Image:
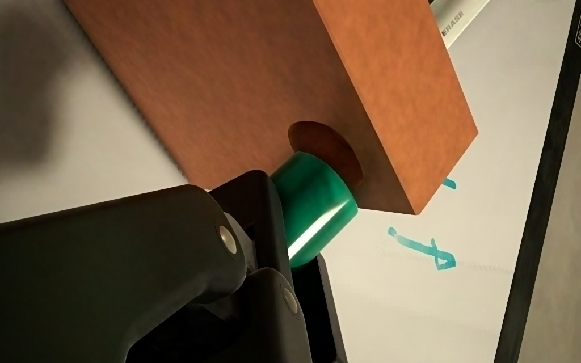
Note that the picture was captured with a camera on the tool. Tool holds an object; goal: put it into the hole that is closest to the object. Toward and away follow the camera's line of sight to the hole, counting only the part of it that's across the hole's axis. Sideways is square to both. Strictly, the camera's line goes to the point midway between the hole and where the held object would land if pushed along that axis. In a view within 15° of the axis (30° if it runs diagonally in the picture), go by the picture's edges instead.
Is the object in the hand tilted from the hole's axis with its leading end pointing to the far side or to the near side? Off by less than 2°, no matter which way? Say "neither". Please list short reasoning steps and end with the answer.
Leading end at (326,182)
10 mm back along its center line: (295,213)
If it were straight, that would be at (300,212)
The difference has a component of 4.6 px to the far side
At about 2.11 px/mm, that's 4.6 / 2.11 = 2.2 mm
Its tail end leans asin(2.2 / 10) = 13° that way, so its leading end points to the near side
Answer: Near side
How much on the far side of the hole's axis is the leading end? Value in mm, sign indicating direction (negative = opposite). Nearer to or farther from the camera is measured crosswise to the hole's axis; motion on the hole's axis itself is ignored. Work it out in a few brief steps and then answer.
Leading end at (326,182), hole at (324,155)
Gap along the axis ≈ 3.9 mm
Pushed straight in, it lands at (336,171)
Its miss has a component of 4.2 px to the far side
Scale that way ≈ 2.4 px/mm
Offset = 4.2 / 2.4 = 1.8 mm
Answer: 1.8
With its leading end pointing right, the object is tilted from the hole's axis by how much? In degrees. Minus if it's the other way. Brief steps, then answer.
Leading end at (326,182)
10 mm back along its center line: (295,213)
If it were straight, that would be at (300,212)
The difference has a component of 3.7 px left
At about 4.62 px/mm, that's 3.7 / 4.62 = 0.8 mm
Its tail end leans asin(0.8 / 10) = 5° that way, so its leading end points right
Answer: 5
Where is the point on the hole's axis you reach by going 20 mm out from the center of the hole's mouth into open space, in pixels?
(270,215)
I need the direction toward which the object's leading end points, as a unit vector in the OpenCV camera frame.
[0.70, -0.66, 0.28]
